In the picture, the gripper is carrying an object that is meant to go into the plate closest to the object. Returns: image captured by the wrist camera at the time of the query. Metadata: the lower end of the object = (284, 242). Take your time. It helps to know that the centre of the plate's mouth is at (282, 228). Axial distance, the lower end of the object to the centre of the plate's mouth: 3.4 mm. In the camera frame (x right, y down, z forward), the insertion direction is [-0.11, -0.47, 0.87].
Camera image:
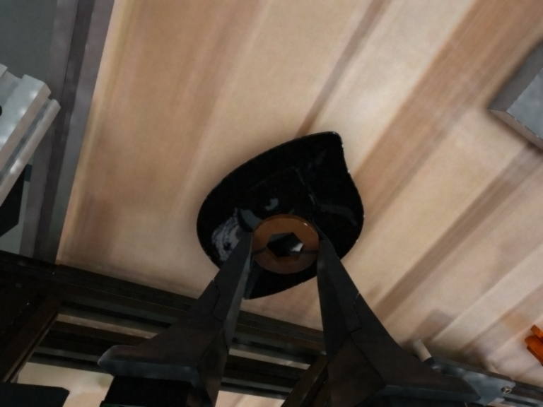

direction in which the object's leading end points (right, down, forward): [0.05, -0.47, 0.88]
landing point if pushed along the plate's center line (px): (283, 238)
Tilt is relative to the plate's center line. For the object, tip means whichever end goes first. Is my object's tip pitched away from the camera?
Yes.
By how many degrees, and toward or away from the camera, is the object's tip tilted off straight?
2.5 degrees, away from the camera.
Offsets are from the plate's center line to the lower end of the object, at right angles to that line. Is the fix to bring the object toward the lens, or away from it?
Toward the lens, 6.8 mm.
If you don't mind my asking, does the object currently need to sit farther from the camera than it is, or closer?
closer
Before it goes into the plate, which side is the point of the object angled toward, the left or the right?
It's angled toward the right.
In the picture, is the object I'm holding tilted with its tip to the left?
No
